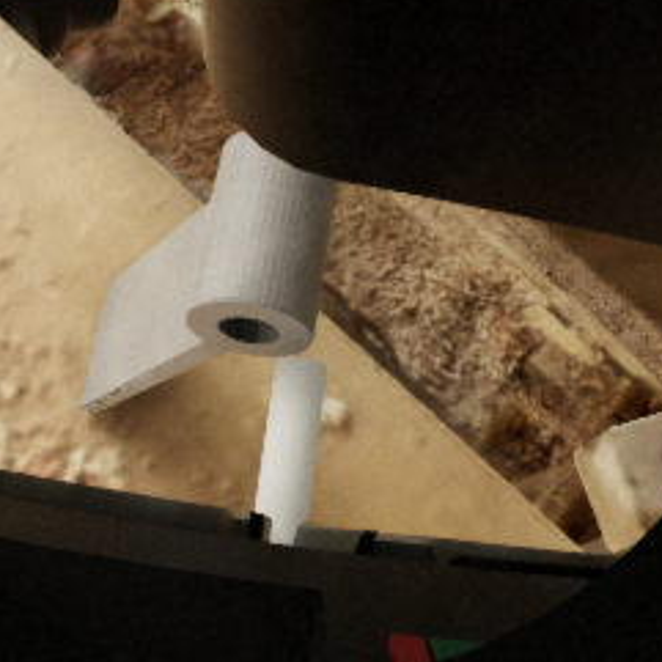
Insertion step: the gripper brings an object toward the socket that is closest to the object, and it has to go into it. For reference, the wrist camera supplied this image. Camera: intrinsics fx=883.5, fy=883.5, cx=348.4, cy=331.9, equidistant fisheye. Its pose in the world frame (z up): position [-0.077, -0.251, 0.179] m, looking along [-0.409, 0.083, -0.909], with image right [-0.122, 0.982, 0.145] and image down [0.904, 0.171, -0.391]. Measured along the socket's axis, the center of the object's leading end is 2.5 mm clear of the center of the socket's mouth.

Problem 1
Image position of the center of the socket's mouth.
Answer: (248, 331)
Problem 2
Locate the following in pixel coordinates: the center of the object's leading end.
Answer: (301, 365)
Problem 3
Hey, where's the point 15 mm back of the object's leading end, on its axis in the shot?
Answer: (288, 462)
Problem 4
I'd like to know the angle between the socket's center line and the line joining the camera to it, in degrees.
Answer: 66.8
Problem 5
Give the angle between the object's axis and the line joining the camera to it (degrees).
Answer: 73.1
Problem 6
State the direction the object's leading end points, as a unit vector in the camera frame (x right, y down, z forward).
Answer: [0.12, -0.94, 0.33]
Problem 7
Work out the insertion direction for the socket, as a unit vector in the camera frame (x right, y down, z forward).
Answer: [0.12, -0.90, 0.41]
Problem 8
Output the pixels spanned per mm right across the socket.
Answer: 6.8
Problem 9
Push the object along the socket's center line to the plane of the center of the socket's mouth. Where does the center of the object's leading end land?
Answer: (304, 350)
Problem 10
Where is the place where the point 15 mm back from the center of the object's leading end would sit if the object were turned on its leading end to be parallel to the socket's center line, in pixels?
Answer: (287, 460)
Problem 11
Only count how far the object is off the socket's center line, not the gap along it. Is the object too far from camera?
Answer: Yes
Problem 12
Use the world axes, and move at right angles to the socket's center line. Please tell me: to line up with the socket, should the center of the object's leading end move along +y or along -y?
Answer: -y
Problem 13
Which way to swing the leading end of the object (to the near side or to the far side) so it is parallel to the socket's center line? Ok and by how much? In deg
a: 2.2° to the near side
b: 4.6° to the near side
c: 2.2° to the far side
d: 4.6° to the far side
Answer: d
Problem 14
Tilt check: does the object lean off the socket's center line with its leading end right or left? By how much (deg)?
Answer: 1.0° left
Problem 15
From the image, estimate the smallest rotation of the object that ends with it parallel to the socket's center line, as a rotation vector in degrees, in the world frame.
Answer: [0, -5, -1]
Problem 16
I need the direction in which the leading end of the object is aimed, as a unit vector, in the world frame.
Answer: [-1.00, -0.02, 0.08]
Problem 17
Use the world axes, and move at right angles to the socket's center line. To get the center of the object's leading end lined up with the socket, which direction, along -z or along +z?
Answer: +z
